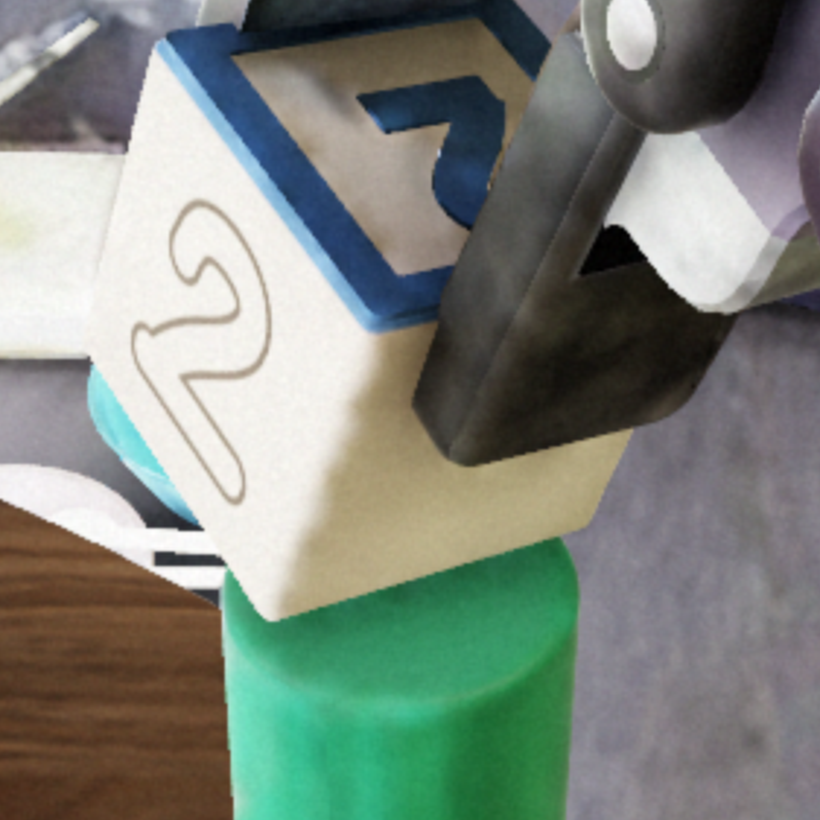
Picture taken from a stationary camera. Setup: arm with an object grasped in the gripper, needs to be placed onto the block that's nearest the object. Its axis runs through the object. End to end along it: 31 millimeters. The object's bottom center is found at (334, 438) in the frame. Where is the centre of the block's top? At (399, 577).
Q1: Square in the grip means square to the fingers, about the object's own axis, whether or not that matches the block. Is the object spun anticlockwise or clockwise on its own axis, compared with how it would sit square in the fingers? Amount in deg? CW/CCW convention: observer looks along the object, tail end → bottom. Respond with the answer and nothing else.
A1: Anticlockwise, 1°
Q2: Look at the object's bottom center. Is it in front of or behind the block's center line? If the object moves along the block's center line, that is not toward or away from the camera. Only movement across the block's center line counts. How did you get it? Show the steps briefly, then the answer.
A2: Bottom at (334, 438), block at (399, 577)
Gap along the axis ≈ 8.8 mm
Pushed straight on, it lands at (337, 521)
Its miss has a component of 58.3 px away from the viewer
Scale that way ≈ 8.39 px/mm
Offset = 58.3 / 8.39 = 6.9 mm
Answer: Behind
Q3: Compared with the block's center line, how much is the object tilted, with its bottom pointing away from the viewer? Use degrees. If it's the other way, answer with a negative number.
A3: 6
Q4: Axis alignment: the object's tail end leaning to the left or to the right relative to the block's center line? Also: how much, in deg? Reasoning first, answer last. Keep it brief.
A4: Bottom at (334, 438)
30 mm back along its center line: (437, 147)
If it were straight, that would be at (321, 113)
The difference has a component of 115.5 px to the right
At about 14.13 px/mm, that's 115.5 / 14.13 = 8.2 mm
Its tail end leans asin(8.2 / 30) = 16° that way, so its bottom points to the left
Answer: Right, 16°
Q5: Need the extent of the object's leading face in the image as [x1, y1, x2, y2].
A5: [75, 274, 591, 630]
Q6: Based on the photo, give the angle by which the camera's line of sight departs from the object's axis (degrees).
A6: 47°
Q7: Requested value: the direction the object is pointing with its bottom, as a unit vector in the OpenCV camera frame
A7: [-0.27, 0.66, 0.70]
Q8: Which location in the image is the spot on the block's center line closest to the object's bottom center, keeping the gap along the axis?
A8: (398, 494)
